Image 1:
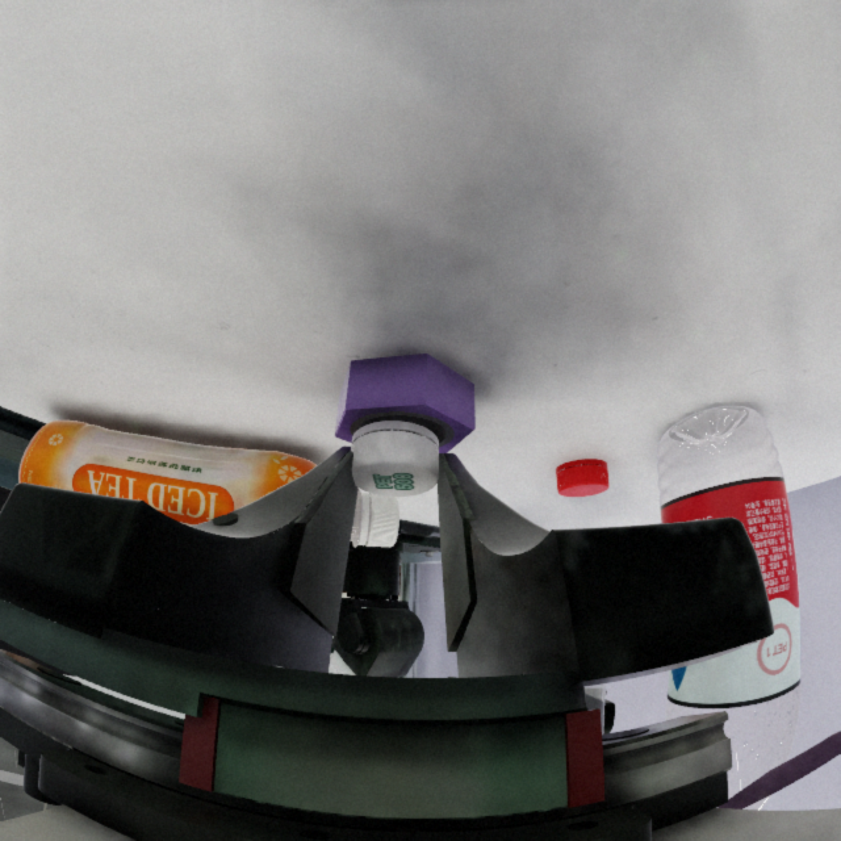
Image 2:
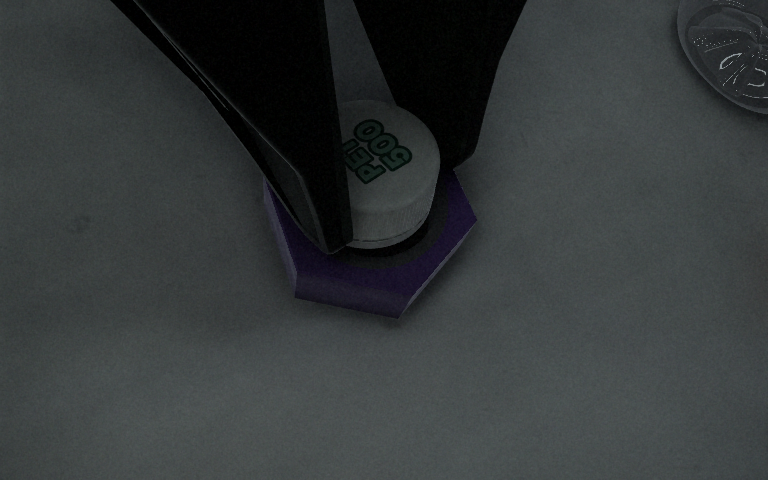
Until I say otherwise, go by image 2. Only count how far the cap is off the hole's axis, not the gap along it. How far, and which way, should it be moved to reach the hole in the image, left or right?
2 mm right
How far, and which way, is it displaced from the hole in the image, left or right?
2 mm left
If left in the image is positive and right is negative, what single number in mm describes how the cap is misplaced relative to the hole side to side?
+2 mm
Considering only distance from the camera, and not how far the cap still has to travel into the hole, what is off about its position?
It is too close to the camera
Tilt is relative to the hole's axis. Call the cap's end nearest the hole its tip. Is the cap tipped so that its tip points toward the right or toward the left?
Its tip points toward the right.
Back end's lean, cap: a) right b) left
b
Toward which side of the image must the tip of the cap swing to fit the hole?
Left
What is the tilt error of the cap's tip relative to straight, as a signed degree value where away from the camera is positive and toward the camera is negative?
-5°
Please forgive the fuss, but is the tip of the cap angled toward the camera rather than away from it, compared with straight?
Yes
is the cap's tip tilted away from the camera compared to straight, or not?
no
